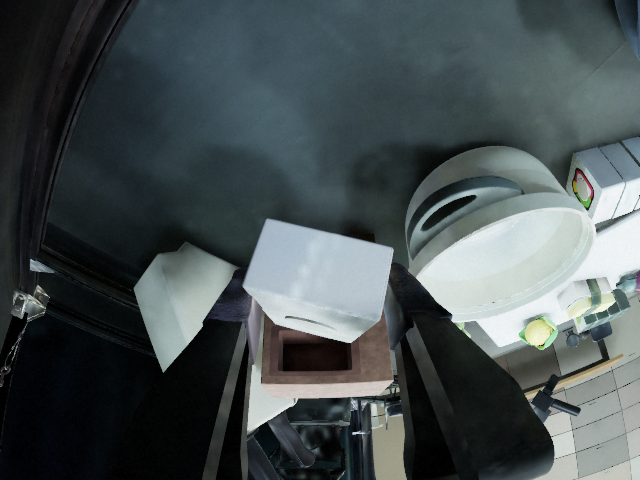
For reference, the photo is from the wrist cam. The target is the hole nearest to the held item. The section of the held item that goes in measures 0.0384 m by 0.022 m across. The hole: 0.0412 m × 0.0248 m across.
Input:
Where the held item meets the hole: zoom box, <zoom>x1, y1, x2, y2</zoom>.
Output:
<zoom>200, 130, 550, 480</zoom>
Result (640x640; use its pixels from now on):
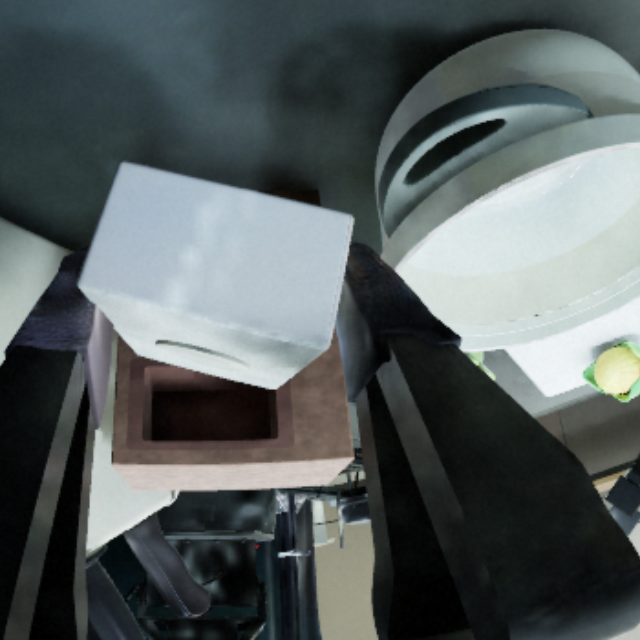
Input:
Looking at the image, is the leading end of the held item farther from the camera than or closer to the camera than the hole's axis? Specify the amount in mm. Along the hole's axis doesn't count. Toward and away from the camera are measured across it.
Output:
Farther, 9.2 mm
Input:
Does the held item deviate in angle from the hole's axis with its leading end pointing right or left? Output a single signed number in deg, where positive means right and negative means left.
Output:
0
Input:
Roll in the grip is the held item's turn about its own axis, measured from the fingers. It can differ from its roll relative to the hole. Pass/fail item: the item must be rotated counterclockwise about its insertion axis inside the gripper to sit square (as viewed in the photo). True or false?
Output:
True
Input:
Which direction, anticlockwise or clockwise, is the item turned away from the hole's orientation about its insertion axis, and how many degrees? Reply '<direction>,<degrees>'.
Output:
clockwise,15
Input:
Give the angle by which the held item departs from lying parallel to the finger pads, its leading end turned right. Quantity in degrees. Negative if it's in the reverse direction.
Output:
+1
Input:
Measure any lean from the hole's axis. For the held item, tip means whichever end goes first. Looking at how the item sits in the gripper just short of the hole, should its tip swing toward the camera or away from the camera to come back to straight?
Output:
Its tip should swing 14° toward the camera.
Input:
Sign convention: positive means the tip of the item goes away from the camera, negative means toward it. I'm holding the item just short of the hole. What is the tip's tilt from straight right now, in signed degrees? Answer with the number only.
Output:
14
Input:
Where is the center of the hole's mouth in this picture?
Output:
(209, 402)
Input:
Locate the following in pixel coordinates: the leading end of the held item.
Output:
(216, 334)
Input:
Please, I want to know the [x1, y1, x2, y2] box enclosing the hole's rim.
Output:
[142, 364, 278, 441]
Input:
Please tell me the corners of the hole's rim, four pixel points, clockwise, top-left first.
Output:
(144, 366), (273, 364), (278, 439), (142, 441)
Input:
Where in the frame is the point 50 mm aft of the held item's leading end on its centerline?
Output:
(217, 286)
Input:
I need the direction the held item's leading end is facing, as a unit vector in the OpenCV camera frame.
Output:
[-0.01, 0.39, 0.92]
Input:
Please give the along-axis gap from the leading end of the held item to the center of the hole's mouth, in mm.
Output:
31.8 mm
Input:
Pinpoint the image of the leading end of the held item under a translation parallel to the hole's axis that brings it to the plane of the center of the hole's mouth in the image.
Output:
(216, 375)
